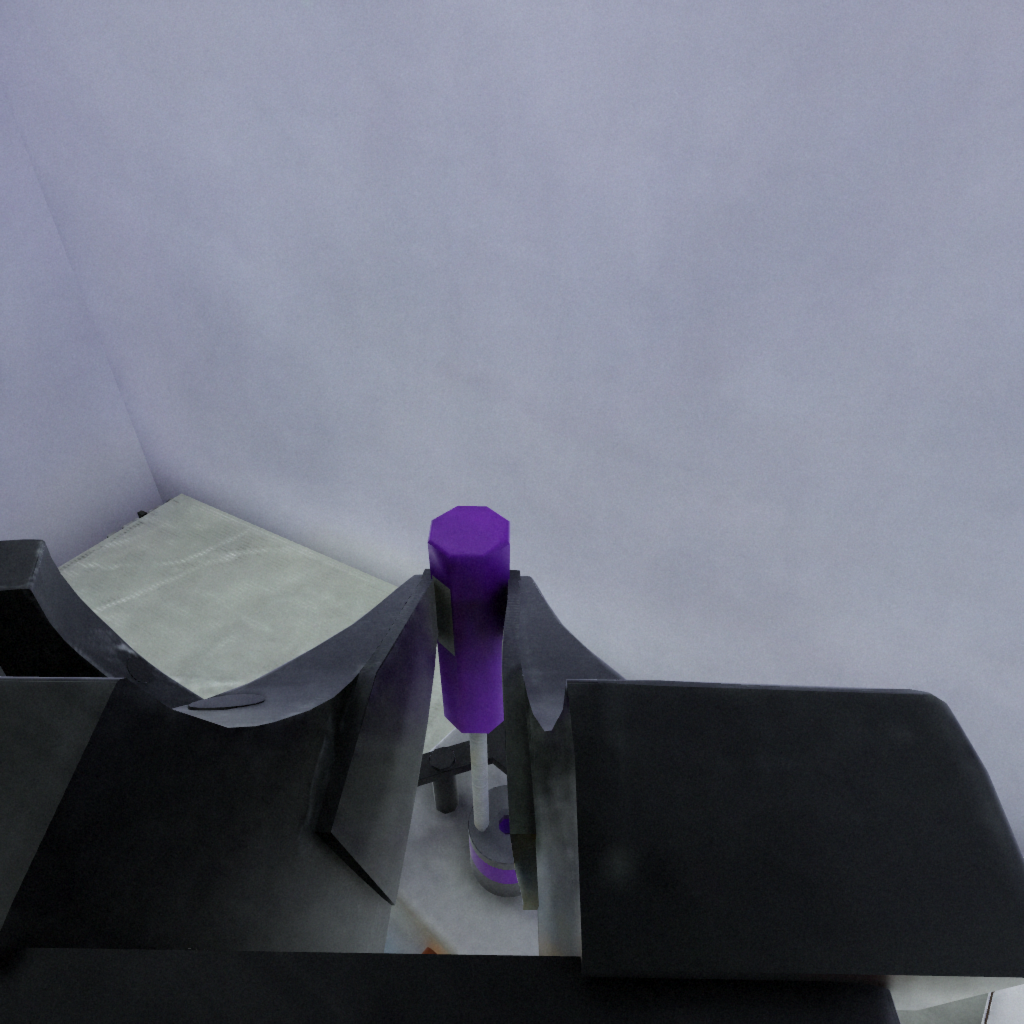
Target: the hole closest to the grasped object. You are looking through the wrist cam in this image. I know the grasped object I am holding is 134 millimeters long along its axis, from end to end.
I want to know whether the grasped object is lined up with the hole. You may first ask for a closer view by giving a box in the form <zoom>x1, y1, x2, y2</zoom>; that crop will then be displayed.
<zoom>430, 750, 550, 870</zoom>
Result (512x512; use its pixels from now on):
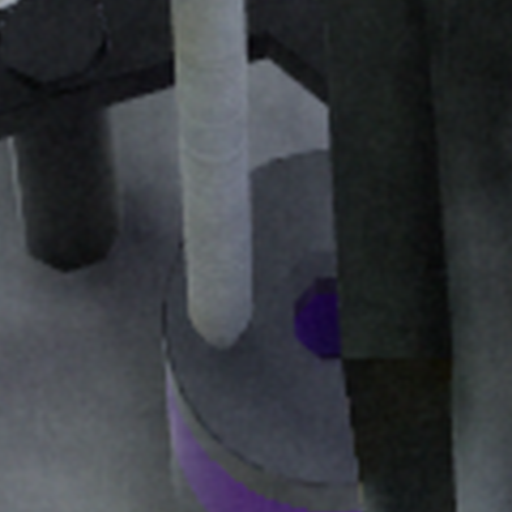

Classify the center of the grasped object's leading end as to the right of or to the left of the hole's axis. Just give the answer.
left

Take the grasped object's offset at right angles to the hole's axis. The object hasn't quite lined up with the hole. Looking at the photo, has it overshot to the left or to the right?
It has overshot to the left.

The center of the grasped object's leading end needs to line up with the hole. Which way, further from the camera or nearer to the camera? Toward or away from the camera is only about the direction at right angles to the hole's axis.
further

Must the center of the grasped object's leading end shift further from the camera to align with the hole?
yes

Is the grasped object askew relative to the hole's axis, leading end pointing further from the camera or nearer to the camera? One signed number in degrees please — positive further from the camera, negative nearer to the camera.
+3

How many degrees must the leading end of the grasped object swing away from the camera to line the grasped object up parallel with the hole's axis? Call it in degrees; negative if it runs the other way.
-3

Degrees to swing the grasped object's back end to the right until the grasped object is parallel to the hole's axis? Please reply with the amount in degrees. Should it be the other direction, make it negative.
0

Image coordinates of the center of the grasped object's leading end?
(221, 332)

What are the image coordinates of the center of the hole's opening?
(336, 308)

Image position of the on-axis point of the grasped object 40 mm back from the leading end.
(210, 67)

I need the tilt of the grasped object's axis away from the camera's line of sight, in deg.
25 deg

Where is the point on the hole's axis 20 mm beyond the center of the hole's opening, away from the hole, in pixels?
(337, 172)

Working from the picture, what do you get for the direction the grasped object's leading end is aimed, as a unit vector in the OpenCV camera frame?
[-0.01, 0.78, 0.63]

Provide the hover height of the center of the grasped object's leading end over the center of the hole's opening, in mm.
0.9 mm

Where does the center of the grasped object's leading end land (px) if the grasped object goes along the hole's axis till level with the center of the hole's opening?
(221, 338)
